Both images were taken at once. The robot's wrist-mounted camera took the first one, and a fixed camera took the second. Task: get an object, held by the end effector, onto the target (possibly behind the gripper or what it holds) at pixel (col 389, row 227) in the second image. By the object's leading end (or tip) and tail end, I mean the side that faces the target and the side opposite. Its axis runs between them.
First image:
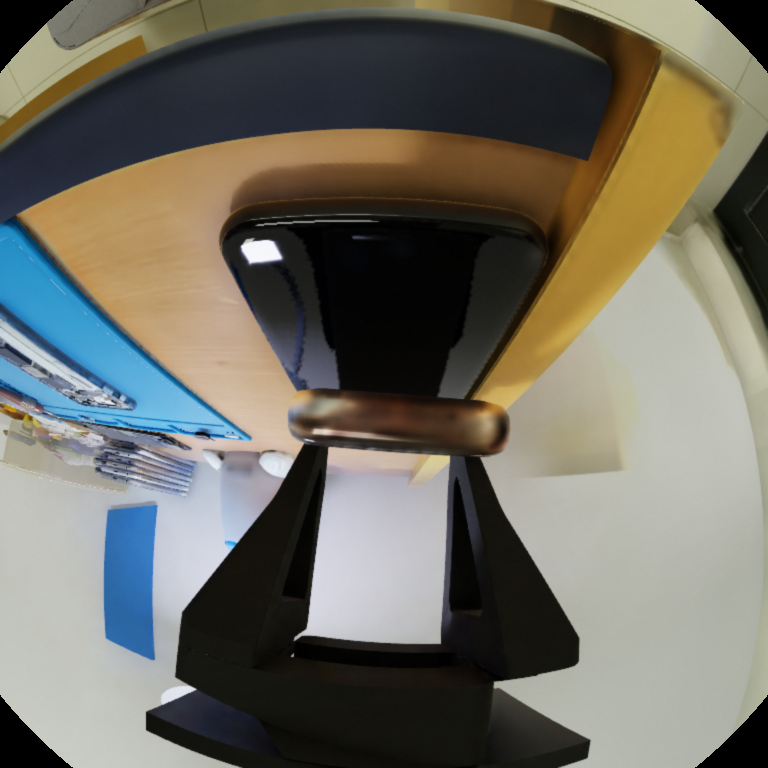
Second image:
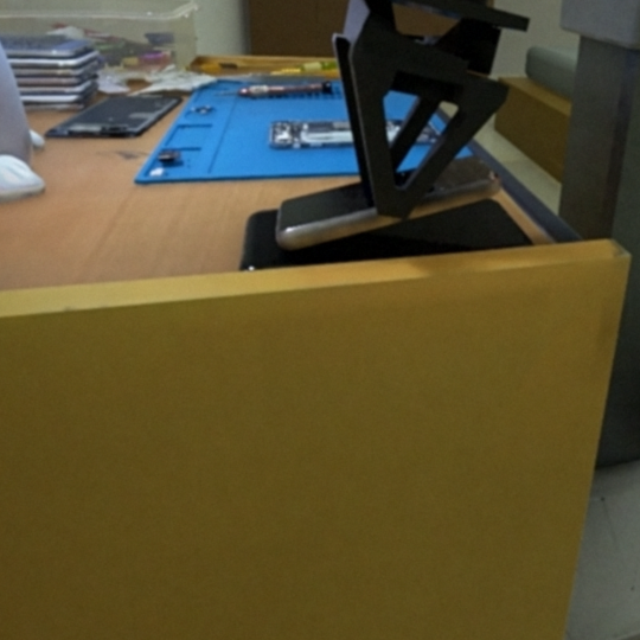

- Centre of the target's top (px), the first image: (380, 380)
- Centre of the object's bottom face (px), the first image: (392, 416)
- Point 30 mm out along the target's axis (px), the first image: (377, 465)
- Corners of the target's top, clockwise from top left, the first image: (203, 229), (563, 239), (442, 433), (318, 429)
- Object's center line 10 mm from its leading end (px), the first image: (390, 445)
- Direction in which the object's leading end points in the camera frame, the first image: [0.08, -0.98, 0.18]
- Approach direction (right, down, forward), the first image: [0.03, -0.92, 0.39]
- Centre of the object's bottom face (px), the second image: (391, 207)
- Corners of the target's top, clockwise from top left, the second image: (248, 208), (494, 195), (539, 246), (238, 272)
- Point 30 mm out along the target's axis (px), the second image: (390, 173)
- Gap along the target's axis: 12.9 mm
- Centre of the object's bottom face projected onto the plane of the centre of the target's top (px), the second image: (391, 230)
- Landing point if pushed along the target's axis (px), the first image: (393, 380)

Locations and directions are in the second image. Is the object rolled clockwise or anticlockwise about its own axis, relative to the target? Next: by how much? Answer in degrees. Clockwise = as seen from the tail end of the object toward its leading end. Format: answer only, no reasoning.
Clockwise, 1 degree

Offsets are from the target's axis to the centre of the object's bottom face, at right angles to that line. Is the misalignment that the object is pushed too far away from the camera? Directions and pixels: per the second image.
No

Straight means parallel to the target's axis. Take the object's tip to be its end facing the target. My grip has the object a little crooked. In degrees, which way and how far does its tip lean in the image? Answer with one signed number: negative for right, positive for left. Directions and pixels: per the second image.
-13°

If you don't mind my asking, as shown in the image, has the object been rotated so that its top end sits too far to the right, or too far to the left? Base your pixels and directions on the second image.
Its top end sits 13° too far to the left.

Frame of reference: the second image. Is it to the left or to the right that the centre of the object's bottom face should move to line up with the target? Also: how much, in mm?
Left, 0.9 mm

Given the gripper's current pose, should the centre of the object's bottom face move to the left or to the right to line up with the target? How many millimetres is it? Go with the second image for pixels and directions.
Left, 0.9 mm

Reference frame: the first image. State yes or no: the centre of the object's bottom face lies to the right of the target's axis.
Yes

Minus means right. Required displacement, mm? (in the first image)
4.5 mm
